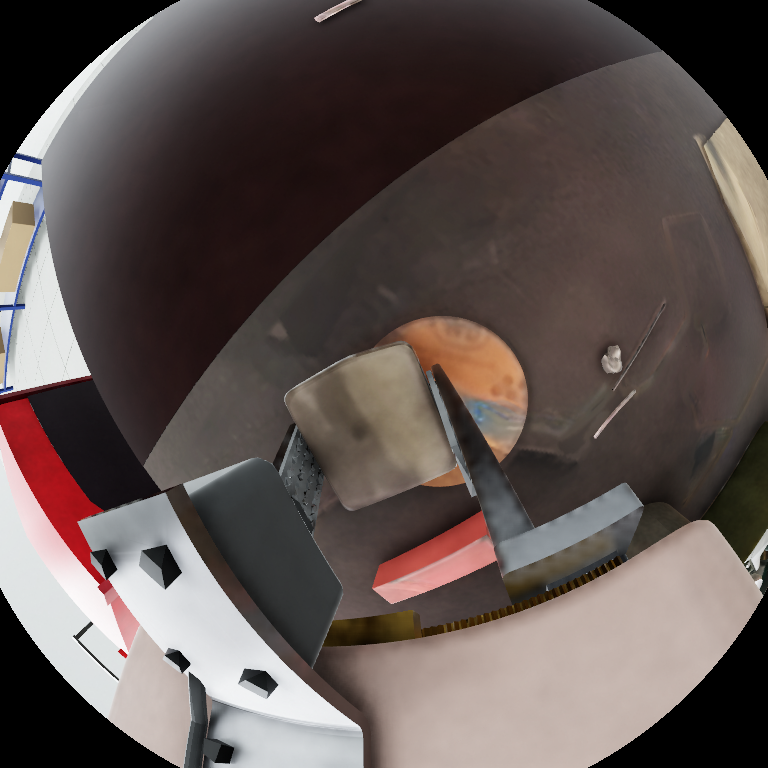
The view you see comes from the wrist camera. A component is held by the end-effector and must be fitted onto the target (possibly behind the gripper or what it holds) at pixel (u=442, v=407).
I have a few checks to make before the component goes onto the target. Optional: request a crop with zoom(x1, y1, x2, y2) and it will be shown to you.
zoom(190, 220, 620, 650)
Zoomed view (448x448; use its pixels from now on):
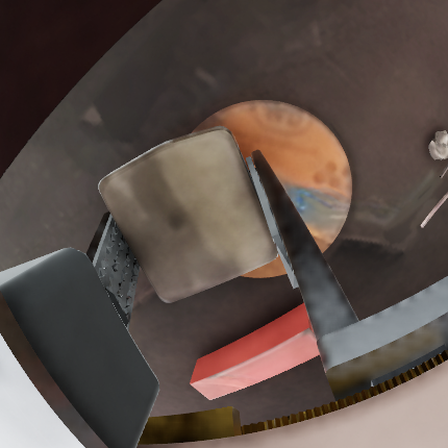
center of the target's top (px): [262, 195]
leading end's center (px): [191, 211]
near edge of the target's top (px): [272, 99]
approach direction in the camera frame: [0.11, -0.18, 0.98]
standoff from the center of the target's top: 20.9 mm
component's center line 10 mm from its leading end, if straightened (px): [187, 219]
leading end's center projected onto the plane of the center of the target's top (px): [197, 198]
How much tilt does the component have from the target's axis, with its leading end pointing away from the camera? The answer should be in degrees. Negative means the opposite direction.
0
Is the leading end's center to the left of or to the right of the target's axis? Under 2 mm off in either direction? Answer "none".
left
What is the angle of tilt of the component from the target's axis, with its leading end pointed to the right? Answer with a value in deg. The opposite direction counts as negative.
0
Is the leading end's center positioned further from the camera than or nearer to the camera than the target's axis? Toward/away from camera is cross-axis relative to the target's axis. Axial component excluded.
further
